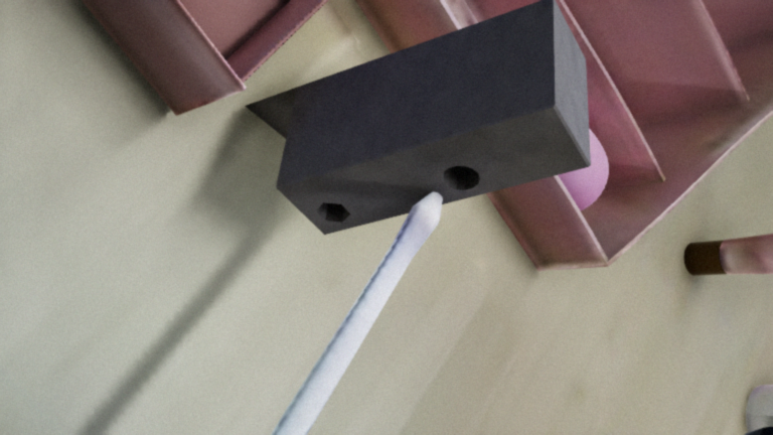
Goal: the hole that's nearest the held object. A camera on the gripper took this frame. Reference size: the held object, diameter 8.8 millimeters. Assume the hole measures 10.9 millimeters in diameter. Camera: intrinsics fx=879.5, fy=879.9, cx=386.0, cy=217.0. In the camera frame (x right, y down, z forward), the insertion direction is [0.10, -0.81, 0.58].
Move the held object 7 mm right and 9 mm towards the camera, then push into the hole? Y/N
No. Swing the held object's back end 20.9° right and 5.7° away from the camera, pivoting on its leading end. Then make that move, and slide it straight in.
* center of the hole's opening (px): (460, 178)
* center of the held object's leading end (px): (436, 196)
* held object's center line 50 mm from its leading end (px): (355, 325)
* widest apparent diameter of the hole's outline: 38 px
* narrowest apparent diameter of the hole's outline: 24 px
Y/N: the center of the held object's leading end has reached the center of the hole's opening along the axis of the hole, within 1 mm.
yes
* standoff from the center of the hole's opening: 1 mm
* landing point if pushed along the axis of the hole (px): (436, 194)
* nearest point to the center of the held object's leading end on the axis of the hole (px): (460, 180)
